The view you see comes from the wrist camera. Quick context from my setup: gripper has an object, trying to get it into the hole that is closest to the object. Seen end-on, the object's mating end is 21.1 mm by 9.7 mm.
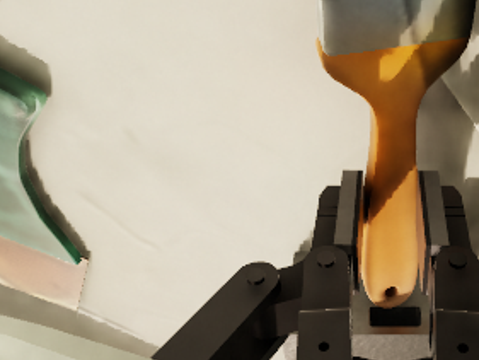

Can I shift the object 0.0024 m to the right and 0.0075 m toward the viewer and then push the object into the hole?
Not yet. Swing the object's rear end 3° away from the viewer, pivoting on its leading end. Turn it 14° clockwise, as seen from its rear end. Then make that move, and guide it straight in.
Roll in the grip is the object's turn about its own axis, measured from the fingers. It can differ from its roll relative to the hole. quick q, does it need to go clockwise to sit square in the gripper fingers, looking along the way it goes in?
yes
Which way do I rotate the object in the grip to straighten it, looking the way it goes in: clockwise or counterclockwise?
clockwise
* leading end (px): x=389, y=300
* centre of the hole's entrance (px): x=394, y=316
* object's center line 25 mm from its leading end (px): x=389, y=261
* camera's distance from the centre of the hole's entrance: 22.2 cm
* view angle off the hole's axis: 38°
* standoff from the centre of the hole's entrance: 0.0011 m
